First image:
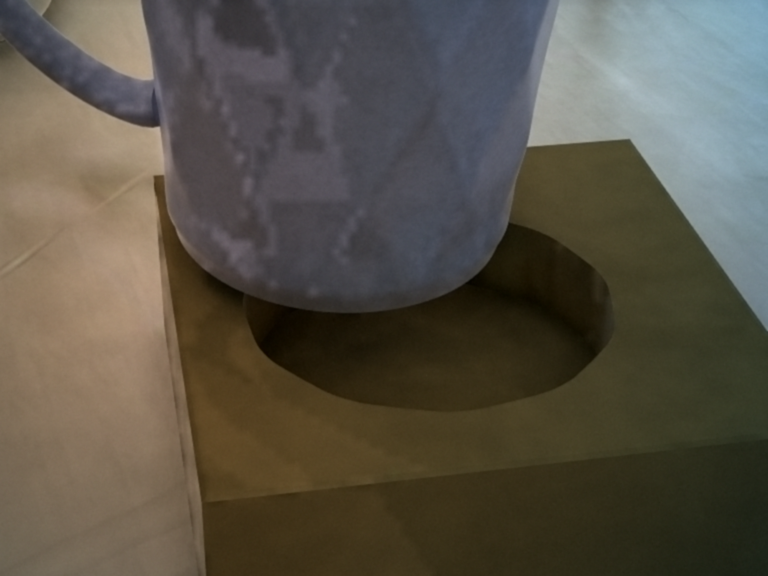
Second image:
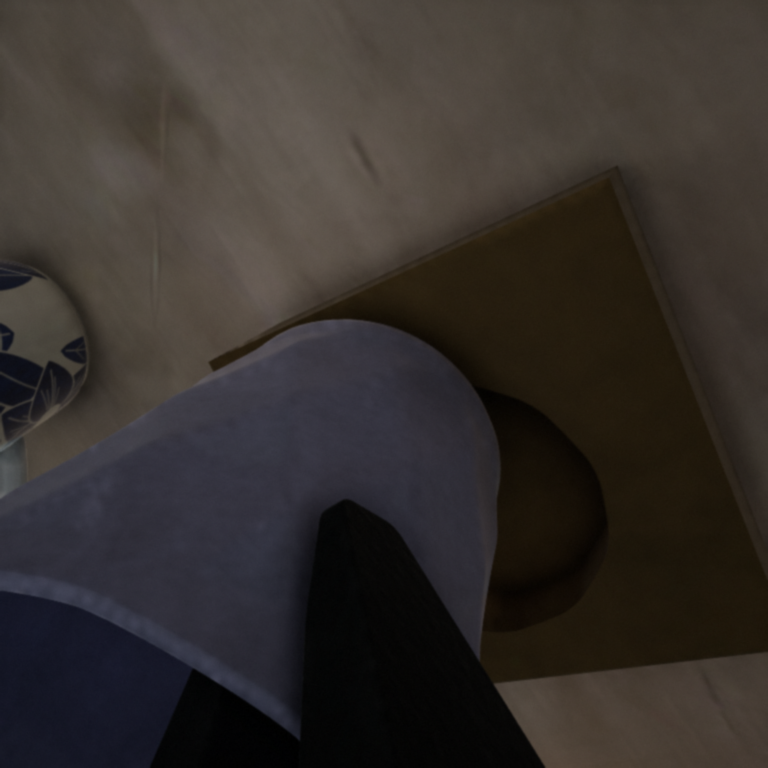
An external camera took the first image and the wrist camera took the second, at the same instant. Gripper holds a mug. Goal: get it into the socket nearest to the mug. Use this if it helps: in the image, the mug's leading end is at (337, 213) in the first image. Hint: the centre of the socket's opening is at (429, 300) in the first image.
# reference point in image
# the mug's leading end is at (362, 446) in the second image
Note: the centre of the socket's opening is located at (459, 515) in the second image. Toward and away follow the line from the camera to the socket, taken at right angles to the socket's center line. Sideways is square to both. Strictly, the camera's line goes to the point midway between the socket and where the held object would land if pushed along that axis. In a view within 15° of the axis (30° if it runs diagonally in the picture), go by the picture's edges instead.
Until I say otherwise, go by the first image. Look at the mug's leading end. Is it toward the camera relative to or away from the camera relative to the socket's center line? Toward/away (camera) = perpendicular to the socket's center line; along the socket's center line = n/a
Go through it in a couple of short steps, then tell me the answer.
The first image: leading end at (337, 213), socket at (429, 300)
The second image: leading end at (362, 446), socket at (459, 515)
Let g be the gap along the axis, d the offset away from the first image's camera, and s the offset to the right in the first image
s ≈ -18.7 mm
In the first image it looks 17.4 mm out along the axis: 0.84 g + 0.54 d + 0.02 s = 17.4
In the second image it looks -4.1 mm out along the axis: 0.57 g - 0.67 d - 0.47 s = -4.1
Solving: g = 5.7 mm, d = 24.1 mm
=> Away
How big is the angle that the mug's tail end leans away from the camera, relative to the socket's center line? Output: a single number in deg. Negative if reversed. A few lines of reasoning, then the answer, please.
If it were straight, the mug would be seen about 61° from end-on
It's seen about 56° from end-on
Its tail end leans 61 - 56 = 5° toward the camera, so its leading end points away from the camera
=> -5
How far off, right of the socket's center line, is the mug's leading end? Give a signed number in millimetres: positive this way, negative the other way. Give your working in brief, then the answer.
Leading end at (337, 213), socket at (429, 300)
Gap along the axis ≈ 5.7 mm
Pushed straight in, it lands at (337, 237)
Its miss has a component of 92.0 px left
Scale that way ≈ 4.92 px/mm
Offset = 92.0 / 4.92 = 18.7 mm
=> -18.7
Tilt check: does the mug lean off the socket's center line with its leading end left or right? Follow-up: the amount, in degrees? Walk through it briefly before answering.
Leading end at (337, 213)
30 mm back along its center line: (345, 87)
If it were straight, that would be at (337, 81)
The difference has a component of 7.9 px right
At about 5.07 px/mm, that's 7.9 / 5.07 = 1.6 mm
Its tail end leans asin(1.6 / 30) = 3° that way, so its leading end points left
=> 3° left
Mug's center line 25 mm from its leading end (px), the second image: (326, 502)
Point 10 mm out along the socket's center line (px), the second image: (449, 536)
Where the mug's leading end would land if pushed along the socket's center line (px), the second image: (370, 437)
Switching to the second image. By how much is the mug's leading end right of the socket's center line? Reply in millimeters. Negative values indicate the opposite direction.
-30.2
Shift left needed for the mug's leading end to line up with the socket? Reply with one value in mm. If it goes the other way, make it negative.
-30.2
